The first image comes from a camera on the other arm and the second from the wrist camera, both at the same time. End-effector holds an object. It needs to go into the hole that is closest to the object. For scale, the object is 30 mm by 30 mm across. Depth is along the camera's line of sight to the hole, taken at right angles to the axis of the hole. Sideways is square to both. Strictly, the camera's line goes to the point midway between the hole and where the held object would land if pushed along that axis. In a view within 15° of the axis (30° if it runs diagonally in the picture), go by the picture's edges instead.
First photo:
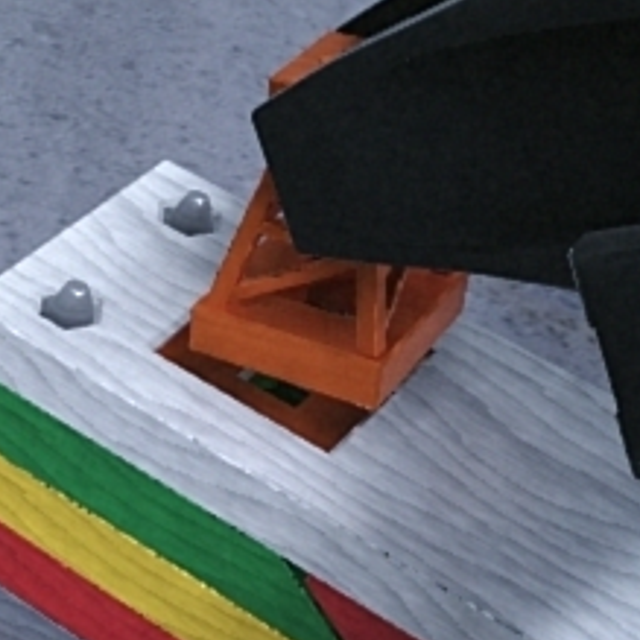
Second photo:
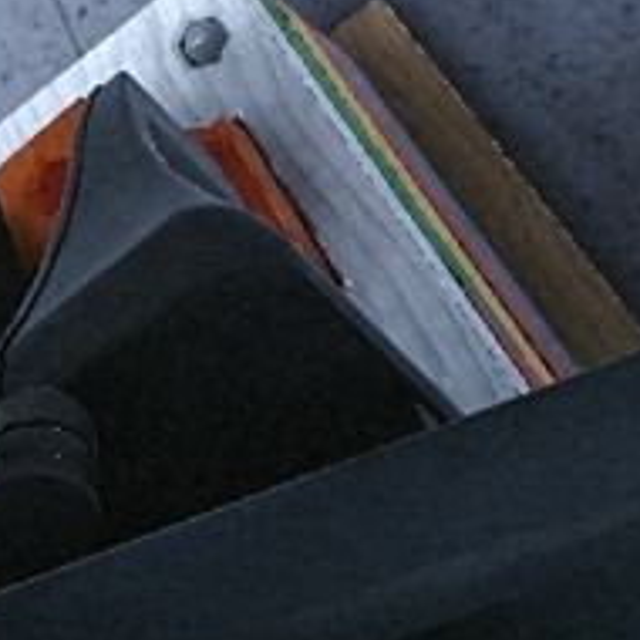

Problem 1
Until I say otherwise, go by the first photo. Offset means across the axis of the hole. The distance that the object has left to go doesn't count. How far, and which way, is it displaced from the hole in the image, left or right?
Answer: 4 mm right

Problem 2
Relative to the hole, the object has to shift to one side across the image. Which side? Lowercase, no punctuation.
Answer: left

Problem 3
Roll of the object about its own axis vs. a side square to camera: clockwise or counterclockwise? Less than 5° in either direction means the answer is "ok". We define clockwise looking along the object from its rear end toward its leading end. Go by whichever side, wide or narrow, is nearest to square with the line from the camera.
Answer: clockwise

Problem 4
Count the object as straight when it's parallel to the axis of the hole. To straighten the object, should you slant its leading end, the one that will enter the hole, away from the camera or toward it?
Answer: away

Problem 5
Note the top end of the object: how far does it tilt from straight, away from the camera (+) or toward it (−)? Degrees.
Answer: 2°

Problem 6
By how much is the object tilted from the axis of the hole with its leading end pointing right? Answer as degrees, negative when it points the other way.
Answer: 11

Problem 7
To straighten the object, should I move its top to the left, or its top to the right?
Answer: Top to the right

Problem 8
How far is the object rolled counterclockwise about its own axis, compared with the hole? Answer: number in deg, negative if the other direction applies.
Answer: 2
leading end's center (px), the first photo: (326, 333)
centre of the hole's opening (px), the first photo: (291, 349)
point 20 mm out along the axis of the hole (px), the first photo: (330, 239)
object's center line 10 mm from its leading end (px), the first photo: (333, 274)
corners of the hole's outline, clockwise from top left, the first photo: (147, 346), (257, 257), (432, 351), (330, 453)
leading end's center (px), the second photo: (216, 265)
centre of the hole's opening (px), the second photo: (210, 251)
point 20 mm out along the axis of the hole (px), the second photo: (153, 237)
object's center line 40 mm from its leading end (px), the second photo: (58, 186)
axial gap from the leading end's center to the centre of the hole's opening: 5 mm
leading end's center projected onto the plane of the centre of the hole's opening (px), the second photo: (228, 267)
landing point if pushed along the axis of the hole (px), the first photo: (317, 357)
